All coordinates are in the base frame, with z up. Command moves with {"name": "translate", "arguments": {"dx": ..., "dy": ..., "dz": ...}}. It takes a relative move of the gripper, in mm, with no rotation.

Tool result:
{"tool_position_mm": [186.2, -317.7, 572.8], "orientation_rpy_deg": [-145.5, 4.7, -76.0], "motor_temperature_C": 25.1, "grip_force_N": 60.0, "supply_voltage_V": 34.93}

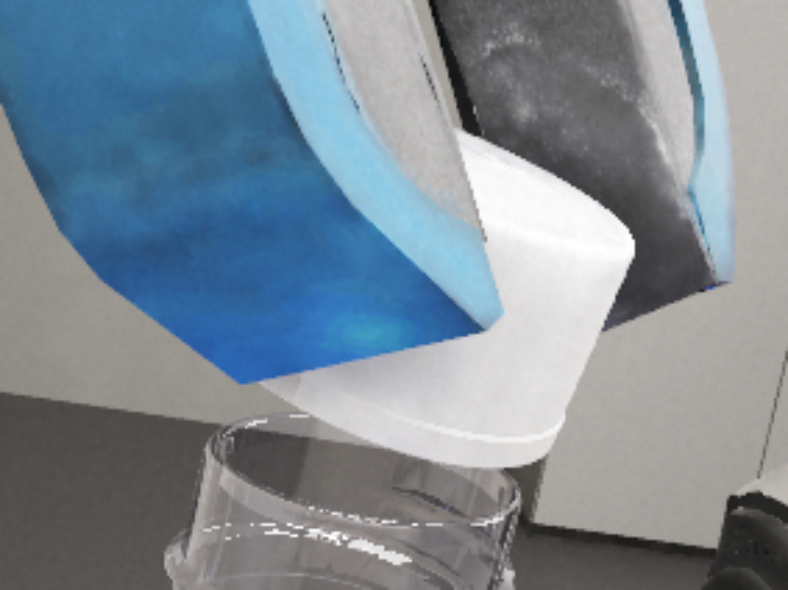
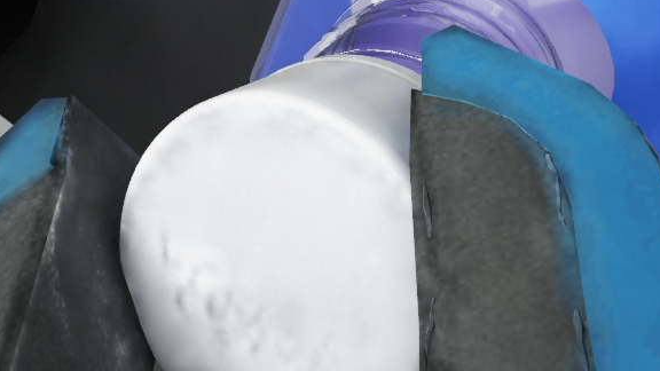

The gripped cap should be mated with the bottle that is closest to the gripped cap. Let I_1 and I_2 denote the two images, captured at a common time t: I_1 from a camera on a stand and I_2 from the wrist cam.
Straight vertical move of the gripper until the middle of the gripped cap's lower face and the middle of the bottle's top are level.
{"name": "translate", "arguments": {"dx": 0.0, "dy": 0.0, "dz": -10.0}}
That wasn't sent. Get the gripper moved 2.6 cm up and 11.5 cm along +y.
{"name": "translate", "arguments": {"dx": 0.0, "dy": 115.0, "dz": 26.0}}
